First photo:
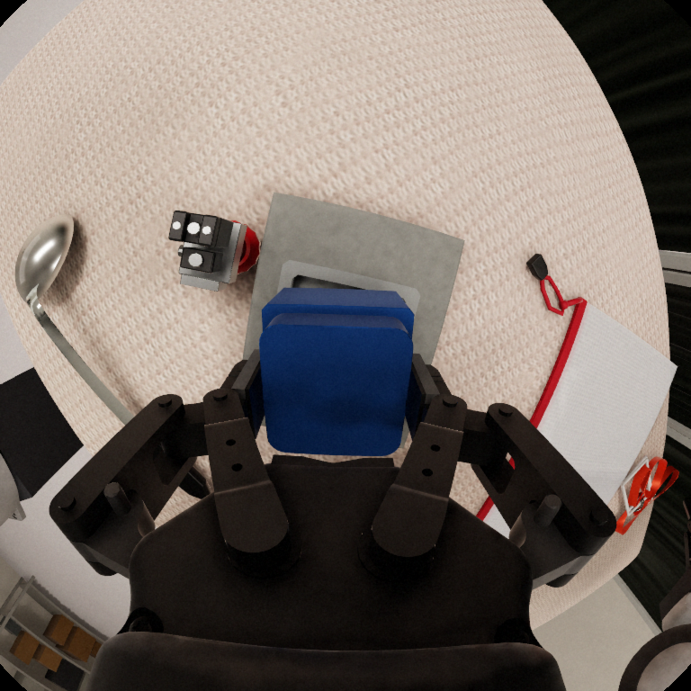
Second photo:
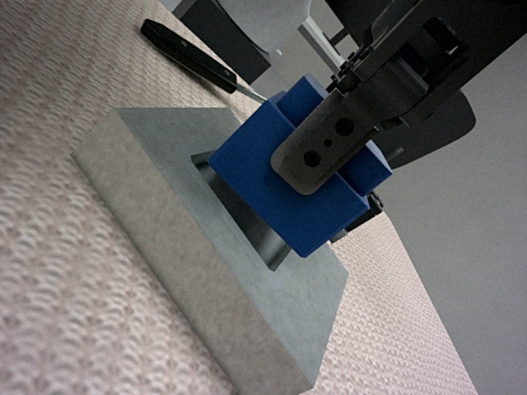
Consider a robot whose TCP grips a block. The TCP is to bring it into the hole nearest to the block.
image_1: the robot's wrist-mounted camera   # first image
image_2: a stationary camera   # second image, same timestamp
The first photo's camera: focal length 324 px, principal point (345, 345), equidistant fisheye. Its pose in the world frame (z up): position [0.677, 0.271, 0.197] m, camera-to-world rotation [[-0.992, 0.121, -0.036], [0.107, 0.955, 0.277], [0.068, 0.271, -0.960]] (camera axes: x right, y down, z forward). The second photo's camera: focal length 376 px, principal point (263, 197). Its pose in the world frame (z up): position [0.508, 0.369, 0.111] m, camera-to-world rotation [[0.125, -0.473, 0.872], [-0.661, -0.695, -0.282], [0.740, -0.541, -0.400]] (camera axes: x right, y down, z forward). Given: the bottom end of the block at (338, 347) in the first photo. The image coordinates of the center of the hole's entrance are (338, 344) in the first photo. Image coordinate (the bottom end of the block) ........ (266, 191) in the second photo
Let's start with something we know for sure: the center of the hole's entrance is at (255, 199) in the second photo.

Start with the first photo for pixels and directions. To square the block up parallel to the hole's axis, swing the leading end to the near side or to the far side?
Far side
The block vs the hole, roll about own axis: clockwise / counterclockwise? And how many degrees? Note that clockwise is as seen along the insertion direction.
11 degrees counterclockwise
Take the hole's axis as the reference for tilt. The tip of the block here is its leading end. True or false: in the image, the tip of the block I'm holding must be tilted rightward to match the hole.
False
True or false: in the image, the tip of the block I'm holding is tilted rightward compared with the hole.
True
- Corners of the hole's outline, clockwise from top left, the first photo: (293, 273), (407, 299), (378, 406), (272, 386)
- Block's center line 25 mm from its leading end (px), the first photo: (336, 367)
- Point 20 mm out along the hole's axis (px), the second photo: (285, 177)
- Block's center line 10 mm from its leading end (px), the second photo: (280, 178)
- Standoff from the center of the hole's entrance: 7.3 mm
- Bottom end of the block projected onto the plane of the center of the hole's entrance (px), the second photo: (255, 199)
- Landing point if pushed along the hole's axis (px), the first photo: (337, 343)
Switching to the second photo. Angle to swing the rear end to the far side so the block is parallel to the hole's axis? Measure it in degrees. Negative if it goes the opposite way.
-3
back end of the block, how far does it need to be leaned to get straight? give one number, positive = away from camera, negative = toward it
-3°
